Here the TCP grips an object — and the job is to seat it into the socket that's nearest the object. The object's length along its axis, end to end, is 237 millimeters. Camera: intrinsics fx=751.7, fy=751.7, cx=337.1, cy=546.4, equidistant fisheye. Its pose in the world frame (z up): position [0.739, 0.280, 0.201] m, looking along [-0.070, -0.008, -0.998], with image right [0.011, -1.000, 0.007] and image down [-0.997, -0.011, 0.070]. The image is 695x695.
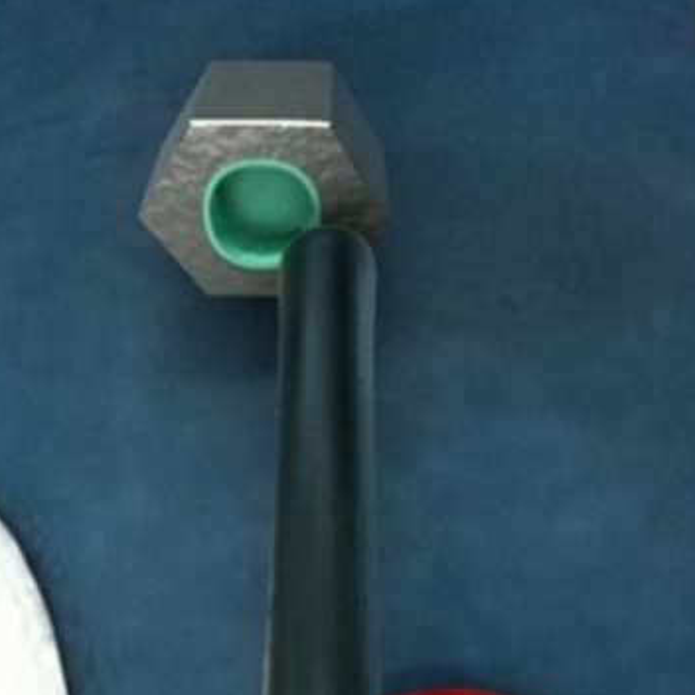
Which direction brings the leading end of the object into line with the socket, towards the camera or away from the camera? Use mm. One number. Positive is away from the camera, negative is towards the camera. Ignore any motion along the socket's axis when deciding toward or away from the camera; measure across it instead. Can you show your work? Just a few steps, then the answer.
Leading end at x=327, y=262, socket at x=261, y=216
Gap along the axis ≈ 4.3 mm
Pushed straight in, it lands at x=327, y=250
Its miss has a component of 29.6 px away from the camera
Scale that way ≈ 3.67 px/mm
Offset = 29.6 / 3.67 = 8.1 mm
Answer: -8.1

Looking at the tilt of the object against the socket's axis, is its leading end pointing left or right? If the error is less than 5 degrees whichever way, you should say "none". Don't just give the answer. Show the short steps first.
Leading end at x=327, y=262
50 mm back along its center line: x=324, y=454
If it were straight, that would be at x=323, y=449
The difference has a component of 2.0 px right
At about 5.85 px/mm, that's 2.0 / 5.85 = 0.3 mm
Its back end leans asin(0.3 / 50) = 0° that way
Answer: none

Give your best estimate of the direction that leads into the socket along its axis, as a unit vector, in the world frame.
[0.84, 0.00, -0.55]

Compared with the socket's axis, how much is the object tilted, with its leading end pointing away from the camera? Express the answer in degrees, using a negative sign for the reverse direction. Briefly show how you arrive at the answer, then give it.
Leading end at x=327, y=262
50 mm back along its center line: x=324, y=454
If it were straight, that would be at x=323, y=449
The difference has a component of 4.9 px away from the camera
At about 3.49 px/mm, that's 4.9 / 3.49 = 1.4 mm
Its back end leans asin(1.4 / 50) = 2° that way, so its leading end points towards the camera
Answer: -2

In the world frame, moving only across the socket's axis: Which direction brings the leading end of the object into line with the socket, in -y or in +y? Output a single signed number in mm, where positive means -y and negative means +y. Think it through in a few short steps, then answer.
Move right ≈ -14.5 mm, along [-0.05, -1.00, -0.07]
Move away from the camera ≈ -8.0 mm, along [-0.55, 0.09, -0.83]
y: -14.5 × -1.0 + -8.0 × 0.09 = 13.8 mm
Answer: -13.8

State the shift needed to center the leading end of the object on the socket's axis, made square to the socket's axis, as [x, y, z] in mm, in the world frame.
[5.1, 13.8, 7.7]

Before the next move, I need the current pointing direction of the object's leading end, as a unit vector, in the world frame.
[0.85, 0.00, -0.52]
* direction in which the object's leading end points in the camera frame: [0.00, -0.89, 0.46]
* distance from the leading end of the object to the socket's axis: 16.6 mm
